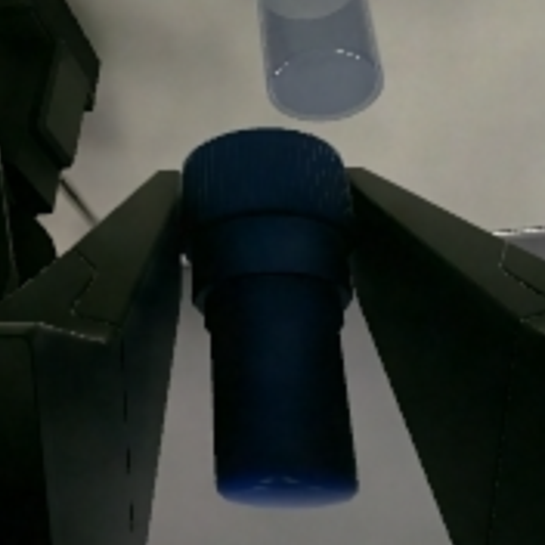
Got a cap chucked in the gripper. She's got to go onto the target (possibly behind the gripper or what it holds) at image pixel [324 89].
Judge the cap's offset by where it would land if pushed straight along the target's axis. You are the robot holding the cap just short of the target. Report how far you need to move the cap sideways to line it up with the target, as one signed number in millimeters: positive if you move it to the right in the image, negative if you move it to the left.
+12 mm
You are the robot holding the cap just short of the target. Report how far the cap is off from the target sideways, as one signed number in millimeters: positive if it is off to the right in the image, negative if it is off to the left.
-12 mm
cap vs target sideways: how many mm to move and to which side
12 mm, right
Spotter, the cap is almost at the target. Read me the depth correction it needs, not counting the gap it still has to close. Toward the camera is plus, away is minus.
+7 mm
